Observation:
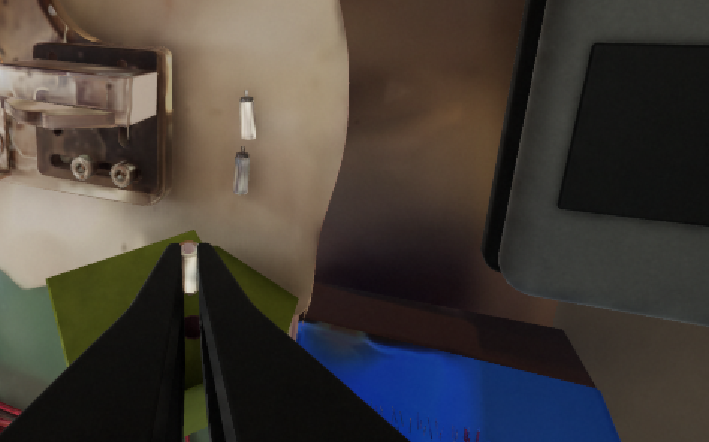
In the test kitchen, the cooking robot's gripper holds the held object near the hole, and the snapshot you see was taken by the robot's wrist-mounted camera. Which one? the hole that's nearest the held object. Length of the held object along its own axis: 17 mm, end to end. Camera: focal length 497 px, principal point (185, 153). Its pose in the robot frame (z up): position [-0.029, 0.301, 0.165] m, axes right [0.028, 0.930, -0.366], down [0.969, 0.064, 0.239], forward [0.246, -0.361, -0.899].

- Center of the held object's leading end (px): (190, 294)
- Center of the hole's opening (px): (193, 327)
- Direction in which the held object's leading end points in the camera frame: [0.04, 0.78, 0.63]
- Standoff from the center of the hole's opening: 10.8 mm
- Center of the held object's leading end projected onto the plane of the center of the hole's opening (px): (191, 320)
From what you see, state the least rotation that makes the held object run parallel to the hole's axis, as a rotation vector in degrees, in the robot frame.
[0, -2, 1]
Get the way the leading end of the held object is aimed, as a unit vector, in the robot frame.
[0.91, -0.14, -0.39]
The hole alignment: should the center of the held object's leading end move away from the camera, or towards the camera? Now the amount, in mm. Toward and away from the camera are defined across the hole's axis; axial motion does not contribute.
Towards, 1.8 mm
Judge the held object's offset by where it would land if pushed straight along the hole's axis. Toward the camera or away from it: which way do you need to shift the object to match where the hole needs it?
Toward
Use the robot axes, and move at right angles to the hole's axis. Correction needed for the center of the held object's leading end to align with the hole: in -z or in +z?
+z
